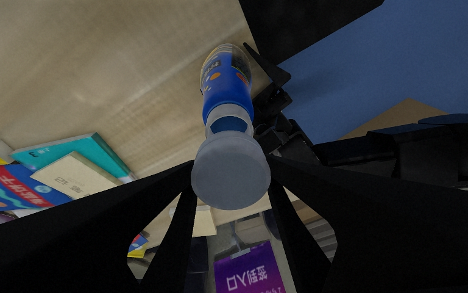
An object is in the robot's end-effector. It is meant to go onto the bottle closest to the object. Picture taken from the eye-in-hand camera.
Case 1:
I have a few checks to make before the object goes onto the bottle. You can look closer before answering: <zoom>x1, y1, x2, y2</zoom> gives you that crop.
<zoom>150, 70, 300, 220</zoom>
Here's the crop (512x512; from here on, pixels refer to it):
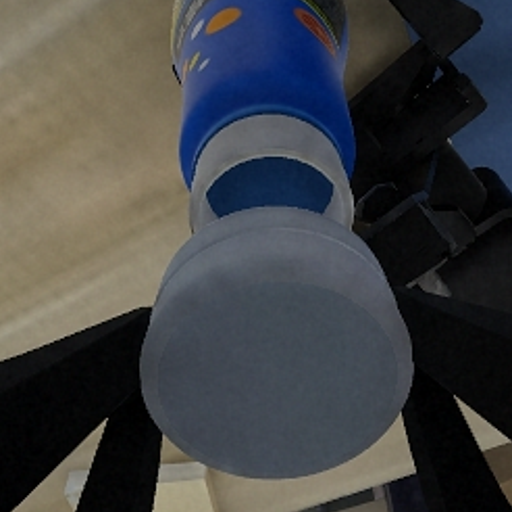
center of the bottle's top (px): [272, 221]
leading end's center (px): [274, 312]
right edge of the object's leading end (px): [387, 305]
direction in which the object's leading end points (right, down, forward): [-0.05, -0.45, 0.89]
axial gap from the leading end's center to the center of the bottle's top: 24.1 mm
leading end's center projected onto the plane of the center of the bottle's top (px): [269, 234]

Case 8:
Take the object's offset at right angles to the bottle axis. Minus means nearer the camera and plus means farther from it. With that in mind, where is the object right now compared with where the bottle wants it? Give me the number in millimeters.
+3.2 mm

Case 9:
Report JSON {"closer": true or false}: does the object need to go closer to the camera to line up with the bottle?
{"closer": true}

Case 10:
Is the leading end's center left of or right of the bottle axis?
left

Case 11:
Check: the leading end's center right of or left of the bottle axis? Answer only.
left

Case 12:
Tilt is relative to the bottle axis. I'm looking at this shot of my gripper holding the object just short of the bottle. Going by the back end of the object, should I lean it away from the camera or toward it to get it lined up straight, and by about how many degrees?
Away from the camera, 11°
